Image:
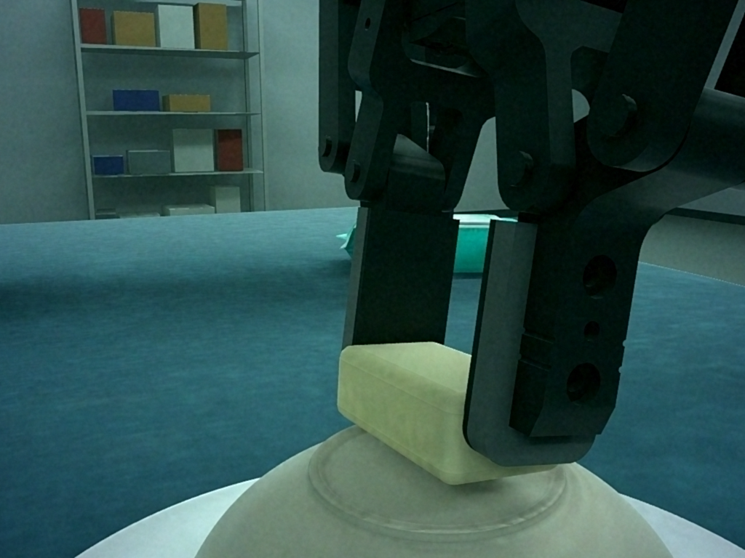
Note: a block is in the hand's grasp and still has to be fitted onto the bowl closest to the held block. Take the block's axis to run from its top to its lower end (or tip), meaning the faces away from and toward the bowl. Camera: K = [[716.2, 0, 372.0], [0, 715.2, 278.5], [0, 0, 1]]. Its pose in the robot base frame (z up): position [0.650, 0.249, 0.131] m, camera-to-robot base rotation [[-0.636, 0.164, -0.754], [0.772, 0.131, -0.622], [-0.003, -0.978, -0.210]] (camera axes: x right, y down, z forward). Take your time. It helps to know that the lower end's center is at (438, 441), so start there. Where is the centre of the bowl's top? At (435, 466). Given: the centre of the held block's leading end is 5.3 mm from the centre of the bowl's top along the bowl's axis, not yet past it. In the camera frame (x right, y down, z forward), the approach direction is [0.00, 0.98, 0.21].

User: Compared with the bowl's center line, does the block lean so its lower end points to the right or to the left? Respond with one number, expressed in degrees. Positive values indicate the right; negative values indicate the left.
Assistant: -2.8

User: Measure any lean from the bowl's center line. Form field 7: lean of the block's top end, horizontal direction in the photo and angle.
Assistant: Right, 2.8°

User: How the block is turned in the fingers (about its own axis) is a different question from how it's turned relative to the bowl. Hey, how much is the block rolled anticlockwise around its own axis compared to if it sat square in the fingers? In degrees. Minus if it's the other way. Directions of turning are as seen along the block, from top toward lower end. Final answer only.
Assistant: 3.0

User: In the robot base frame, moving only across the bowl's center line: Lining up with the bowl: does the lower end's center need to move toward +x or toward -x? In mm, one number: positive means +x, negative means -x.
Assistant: 0

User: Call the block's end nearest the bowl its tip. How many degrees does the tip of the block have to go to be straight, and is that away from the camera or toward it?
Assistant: 6.1°, away from the camera

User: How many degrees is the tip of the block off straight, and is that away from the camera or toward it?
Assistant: 6.1°, toward the camera

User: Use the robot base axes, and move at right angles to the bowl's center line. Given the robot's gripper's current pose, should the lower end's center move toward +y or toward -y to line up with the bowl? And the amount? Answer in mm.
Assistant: 0 mm

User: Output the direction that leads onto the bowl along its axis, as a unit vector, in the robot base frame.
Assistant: [0.00, 0.00, -1.00]

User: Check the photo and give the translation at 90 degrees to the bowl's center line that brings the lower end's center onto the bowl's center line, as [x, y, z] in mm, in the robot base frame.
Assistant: [0.1, -0.3, 0.0]

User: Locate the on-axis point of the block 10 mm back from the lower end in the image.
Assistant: (441, 390)

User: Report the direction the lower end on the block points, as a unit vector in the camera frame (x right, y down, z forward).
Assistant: [-0.06, 0.99, 0.11]

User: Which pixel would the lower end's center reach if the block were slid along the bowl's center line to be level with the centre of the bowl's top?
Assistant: (437, 466)

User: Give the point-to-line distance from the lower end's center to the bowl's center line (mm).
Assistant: 0
